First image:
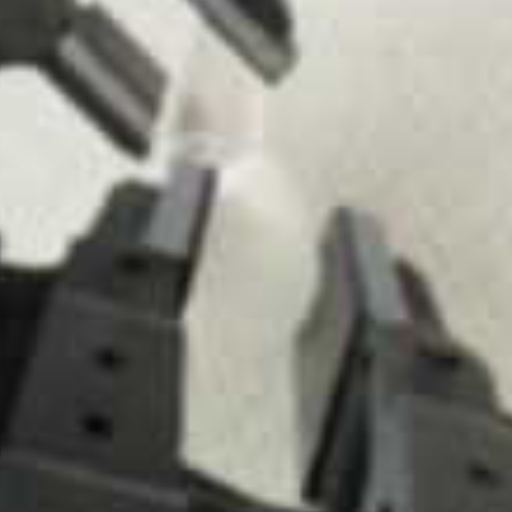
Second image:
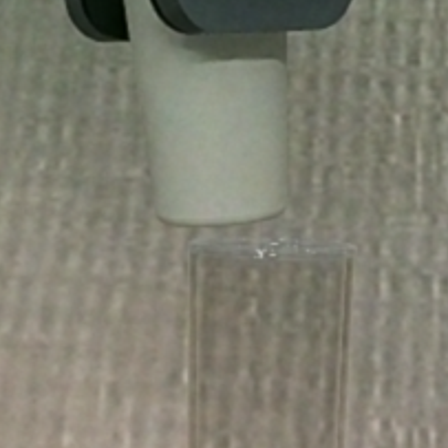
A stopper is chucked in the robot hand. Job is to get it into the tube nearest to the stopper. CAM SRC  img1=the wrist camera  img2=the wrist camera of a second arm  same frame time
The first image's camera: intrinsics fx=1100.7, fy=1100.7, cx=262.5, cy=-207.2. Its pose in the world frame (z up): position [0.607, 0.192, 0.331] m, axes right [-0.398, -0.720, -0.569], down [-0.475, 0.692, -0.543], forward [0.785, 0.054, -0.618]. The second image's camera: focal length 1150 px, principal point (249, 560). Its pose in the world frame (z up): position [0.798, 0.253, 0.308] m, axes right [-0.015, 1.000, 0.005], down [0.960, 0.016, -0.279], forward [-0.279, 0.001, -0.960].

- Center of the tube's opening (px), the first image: (200, 194)
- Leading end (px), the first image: (255, 204)
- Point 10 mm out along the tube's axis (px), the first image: (195, 222)
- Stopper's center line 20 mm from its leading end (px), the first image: (253, 249)
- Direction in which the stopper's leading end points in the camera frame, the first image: [0.01, 0.05, 1.00]
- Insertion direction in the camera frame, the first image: [0.01, -0.08, 1.00]
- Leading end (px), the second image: (221, 218)
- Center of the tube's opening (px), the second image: (272, 242)
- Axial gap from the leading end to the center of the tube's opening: 2 mm
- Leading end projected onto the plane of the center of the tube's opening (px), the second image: (221, 237)
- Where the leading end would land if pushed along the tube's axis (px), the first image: (255, 198)
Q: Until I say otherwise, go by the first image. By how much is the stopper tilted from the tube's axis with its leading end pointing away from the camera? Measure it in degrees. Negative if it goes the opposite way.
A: +7
